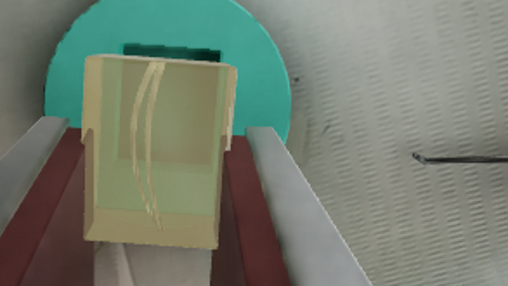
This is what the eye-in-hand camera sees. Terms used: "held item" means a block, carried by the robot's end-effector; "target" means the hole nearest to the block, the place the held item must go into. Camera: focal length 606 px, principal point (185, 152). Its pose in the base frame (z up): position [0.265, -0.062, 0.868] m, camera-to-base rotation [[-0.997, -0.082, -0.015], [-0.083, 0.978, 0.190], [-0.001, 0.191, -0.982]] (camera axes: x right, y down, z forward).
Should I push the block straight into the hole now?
Yes. It's lined up and straight, so push it straight in.

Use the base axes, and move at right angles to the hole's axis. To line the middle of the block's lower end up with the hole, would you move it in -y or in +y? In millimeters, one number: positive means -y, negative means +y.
0

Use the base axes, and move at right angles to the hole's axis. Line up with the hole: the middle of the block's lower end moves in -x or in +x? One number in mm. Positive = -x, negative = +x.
0

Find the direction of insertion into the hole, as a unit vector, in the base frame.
[0.00, 0.00, -1.00]

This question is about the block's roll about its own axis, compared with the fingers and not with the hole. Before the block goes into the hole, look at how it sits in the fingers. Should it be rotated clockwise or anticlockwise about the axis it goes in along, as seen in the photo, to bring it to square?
It should be rotated anticlockwise.

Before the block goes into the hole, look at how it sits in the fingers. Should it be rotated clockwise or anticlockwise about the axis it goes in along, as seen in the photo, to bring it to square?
It should be rotated anticlockwise.
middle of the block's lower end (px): (160, 136)
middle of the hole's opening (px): (166, 110)
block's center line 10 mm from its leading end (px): (156, 149)
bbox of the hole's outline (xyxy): [112, 42, 223, 174]
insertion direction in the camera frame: [0.00, -0.19, 0.98]
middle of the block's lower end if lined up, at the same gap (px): (159, 138)
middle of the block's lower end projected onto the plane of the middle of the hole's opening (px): (167, 108)
